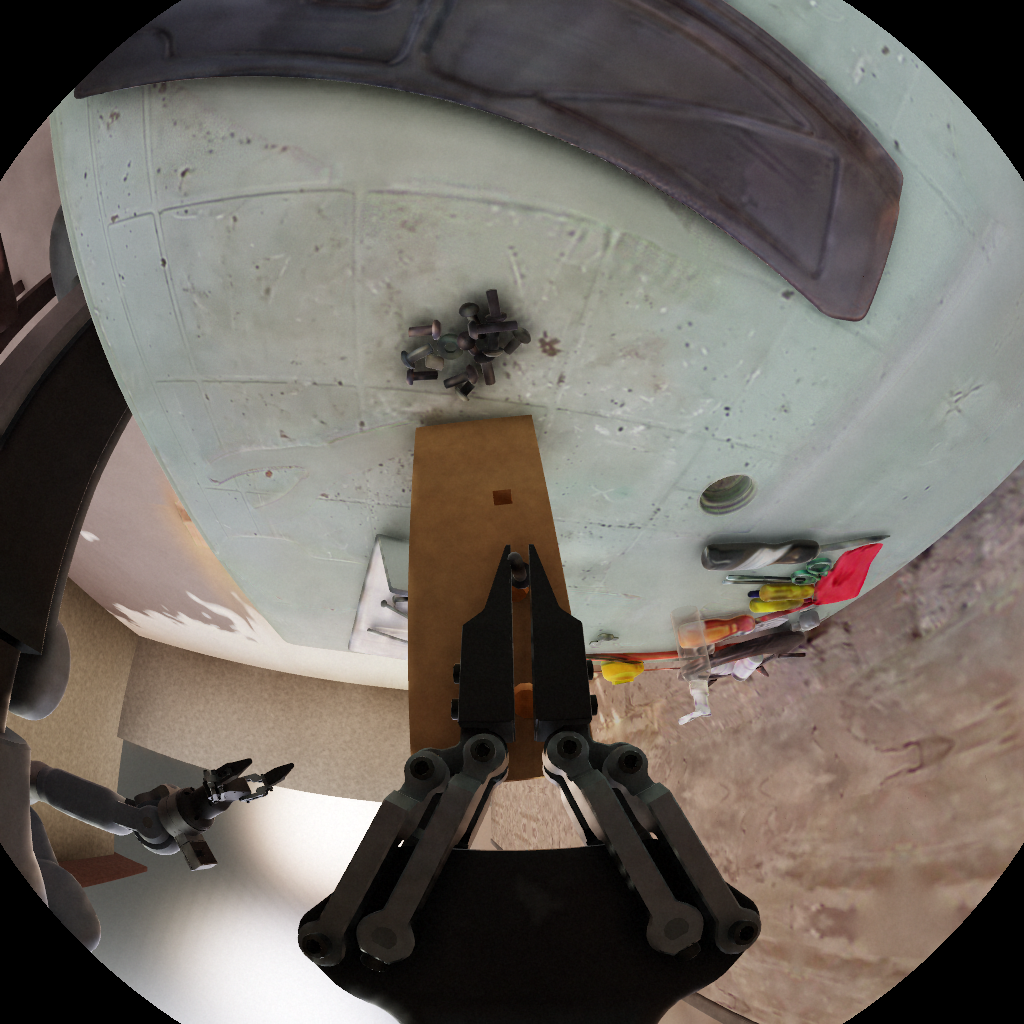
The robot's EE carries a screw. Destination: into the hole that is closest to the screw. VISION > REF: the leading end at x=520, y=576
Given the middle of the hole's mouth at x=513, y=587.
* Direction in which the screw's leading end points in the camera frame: [0.04, 0.39, 0.92]
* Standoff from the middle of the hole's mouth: 12 mm
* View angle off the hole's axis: 26°

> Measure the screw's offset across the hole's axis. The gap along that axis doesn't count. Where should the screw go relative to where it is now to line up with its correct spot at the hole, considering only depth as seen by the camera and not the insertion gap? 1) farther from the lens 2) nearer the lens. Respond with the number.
1

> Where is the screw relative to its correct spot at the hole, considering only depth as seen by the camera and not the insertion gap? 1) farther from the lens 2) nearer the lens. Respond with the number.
2
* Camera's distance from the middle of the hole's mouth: 15.6 cm

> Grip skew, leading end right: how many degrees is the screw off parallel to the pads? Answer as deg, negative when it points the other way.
1
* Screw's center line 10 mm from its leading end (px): x=519, y=568
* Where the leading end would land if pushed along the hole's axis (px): x=521, y=591

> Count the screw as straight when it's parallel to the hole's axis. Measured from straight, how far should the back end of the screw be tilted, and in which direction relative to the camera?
13°, away from the camera

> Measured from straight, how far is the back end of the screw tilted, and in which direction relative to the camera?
13°, toward the camera
